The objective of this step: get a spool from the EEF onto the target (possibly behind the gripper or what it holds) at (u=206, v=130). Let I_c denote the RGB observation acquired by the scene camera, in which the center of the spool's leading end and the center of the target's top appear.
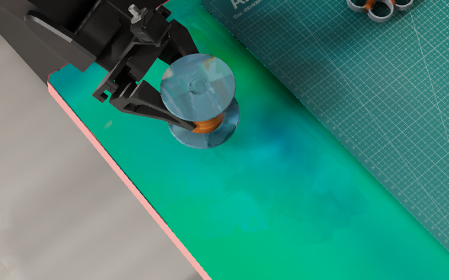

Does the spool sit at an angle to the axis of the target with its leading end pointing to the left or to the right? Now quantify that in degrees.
6 degrees right

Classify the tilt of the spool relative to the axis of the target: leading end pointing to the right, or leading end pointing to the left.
Right

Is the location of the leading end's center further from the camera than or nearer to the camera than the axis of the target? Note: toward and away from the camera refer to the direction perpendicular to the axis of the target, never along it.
Nearer
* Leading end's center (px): x=203, y=116
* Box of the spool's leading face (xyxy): [167, 84, 239, 149]
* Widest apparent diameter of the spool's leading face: 73 px
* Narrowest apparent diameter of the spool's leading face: 65 px
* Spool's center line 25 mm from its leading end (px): x=201, y=105
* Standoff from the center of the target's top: 43 mm
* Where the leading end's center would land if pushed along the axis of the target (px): x=202, y=135
